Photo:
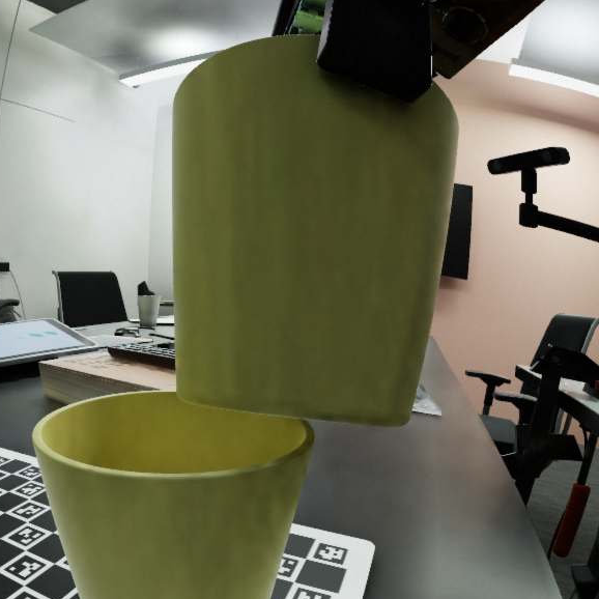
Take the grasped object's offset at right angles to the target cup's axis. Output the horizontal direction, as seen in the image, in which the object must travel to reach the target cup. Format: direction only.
left
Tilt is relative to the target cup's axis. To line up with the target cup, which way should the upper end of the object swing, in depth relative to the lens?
Toward the lens
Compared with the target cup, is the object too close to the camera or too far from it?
Too close
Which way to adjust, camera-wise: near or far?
Far.
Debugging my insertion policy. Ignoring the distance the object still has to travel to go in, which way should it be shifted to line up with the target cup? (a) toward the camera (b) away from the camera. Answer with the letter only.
b
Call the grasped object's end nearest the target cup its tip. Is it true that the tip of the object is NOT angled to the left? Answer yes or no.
no
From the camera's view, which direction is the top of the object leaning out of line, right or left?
Right
